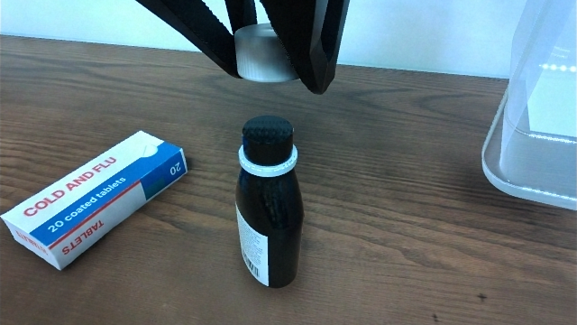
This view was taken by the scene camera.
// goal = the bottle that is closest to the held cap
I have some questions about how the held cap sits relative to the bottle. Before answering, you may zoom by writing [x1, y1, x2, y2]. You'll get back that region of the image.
[170, 0, 400, 230]
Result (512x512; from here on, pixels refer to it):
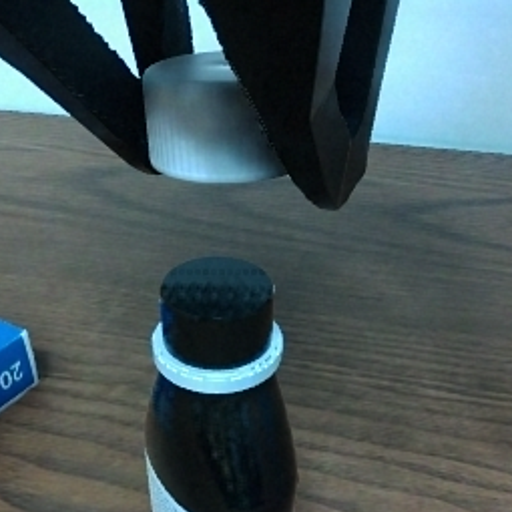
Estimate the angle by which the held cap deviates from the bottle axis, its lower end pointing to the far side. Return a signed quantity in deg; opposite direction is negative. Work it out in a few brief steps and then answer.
If it were straight, the held cap would be seen about 67° from end-on
It's seen about 73° from end-on
Its top leans 73 - 67 = 6° to the far side, so its lower end points to the near side
Answer: -6
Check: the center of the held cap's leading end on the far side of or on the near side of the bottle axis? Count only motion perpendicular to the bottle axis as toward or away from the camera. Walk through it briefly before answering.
Lower end at (234, 155), bottle at (217, 285)
Gap along the axis ≈ 31.4 mm
Pushed straight on, it lands at (233, 298)
Its miss has a component of 13.0 px to the near side
Scale that way ≈ 2.62 px/mm
Offset = 13.0 / 2.62 = 5.0 mm
Answer: Near side
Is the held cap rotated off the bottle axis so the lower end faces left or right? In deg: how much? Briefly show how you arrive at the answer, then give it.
Lower end at (234, 155)
10 mm back along its center line: (230, 98)
If it were straight, that would be at (234, 100)
The difference has a component of 3.4 px left
At about 5.76 px/mm, that's 3.4 / 5.76 = 0.6 mm
Its top leans asin(0.6 / 10) = 3° that way, so its lower end points right
Answer: Right, 3 deg
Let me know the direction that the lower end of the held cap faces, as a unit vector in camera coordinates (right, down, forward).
[0.03, 0.83, 0.55]
